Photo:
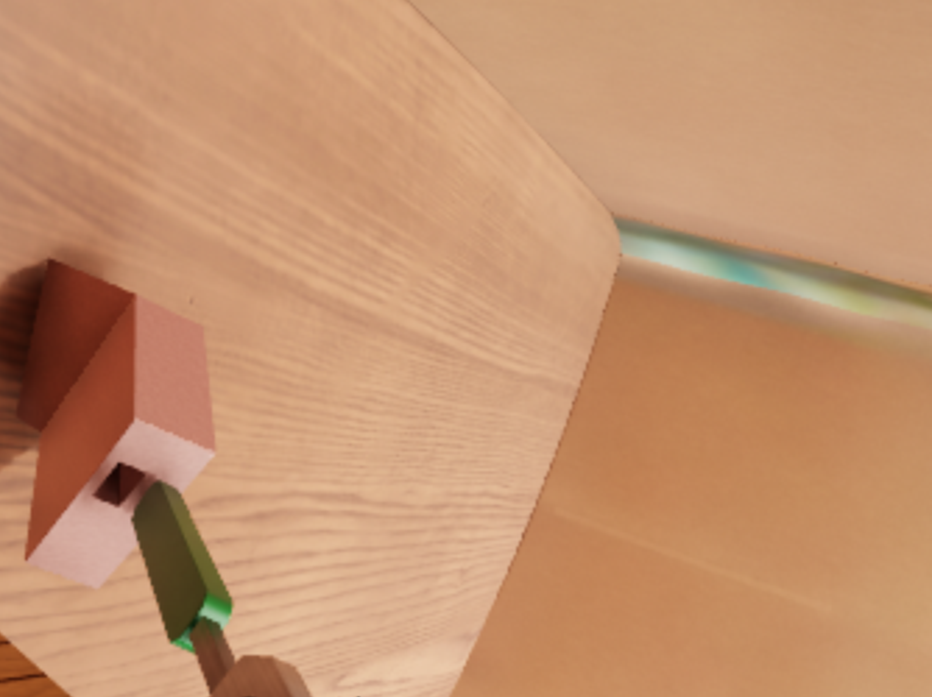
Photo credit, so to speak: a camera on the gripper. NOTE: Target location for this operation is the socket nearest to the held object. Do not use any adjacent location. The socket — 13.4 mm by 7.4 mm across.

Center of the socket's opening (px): (119, 485)
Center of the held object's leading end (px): (153, 501)
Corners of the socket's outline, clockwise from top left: (119, 461), (147, 472), (118, 507), (91, 496)
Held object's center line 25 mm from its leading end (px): (170, 544)
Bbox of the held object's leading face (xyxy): [131, 478, 175, 524]
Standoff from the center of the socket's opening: 0.2 cm
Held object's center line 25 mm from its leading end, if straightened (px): (154, 583)
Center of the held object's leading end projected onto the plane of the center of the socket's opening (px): (153, 494)
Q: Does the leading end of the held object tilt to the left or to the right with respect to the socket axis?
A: Left
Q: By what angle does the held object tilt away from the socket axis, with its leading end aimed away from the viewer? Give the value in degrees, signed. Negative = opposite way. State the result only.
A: 24
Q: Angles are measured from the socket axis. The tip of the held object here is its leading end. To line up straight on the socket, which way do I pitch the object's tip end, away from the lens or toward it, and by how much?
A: Toward the lens, 24°
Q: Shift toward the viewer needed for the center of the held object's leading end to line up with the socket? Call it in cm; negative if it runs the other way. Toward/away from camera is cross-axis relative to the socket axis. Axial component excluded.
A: 0.3
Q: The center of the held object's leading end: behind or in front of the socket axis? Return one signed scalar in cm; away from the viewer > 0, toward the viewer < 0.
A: 0.3
